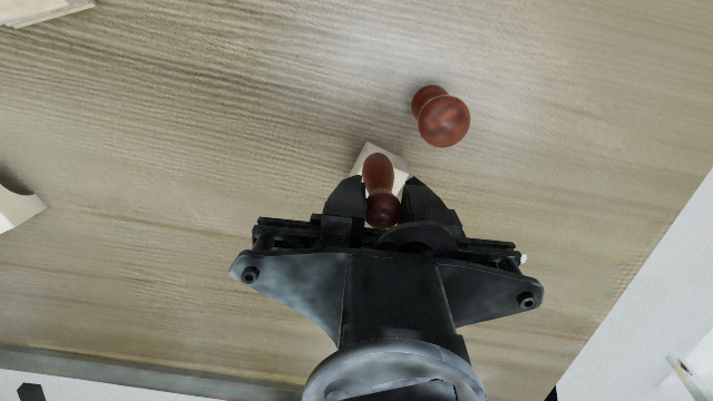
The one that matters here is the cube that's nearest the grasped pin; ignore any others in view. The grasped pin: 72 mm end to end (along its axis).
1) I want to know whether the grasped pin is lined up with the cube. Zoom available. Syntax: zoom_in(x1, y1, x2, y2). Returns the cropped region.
zoom_in(280, 90, 440, 250)
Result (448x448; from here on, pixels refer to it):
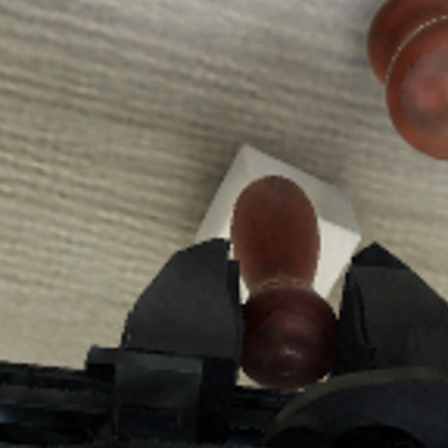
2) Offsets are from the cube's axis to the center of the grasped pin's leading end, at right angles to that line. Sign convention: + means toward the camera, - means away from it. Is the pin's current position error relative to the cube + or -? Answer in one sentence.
The error is +.
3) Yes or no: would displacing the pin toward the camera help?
No
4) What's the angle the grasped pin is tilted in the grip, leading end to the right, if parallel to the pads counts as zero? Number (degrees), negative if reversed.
0
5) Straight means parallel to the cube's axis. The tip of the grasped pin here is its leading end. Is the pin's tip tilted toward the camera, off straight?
No.
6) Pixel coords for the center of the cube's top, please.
[277, 262]
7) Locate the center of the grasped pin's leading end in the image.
[272, 210]
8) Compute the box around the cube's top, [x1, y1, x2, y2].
[192, 183, 363, 336]
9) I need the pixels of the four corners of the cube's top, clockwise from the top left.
[247, 183], [363, 237], [304, 336], [192, 287]
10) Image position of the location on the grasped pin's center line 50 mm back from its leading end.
[282, 303]
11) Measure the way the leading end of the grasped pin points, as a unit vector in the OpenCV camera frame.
[0.02, -0.42, 0.91]
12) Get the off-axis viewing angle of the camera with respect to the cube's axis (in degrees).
25°
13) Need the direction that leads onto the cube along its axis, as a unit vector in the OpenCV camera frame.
[0.01, -0.46, 0.89]
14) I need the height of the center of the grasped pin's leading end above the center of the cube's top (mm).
1.7 mm
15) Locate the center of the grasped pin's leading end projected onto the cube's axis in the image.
[277, 266]
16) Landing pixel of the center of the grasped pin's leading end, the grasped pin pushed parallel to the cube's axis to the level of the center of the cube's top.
[272, 208]
